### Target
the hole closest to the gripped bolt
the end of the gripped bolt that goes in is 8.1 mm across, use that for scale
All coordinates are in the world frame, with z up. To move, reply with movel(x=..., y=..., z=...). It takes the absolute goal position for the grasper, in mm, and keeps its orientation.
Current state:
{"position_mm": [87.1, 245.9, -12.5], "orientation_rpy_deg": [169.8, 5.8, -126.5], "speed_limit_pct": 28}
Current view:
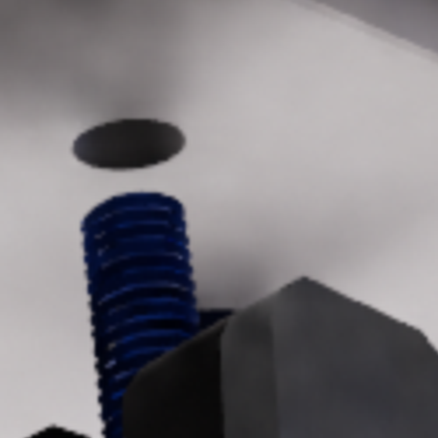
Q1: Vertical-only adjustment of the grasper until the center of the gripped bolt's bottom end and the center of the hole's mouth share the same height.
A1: movel(x=87.1, y=245.9, z=-19.2)
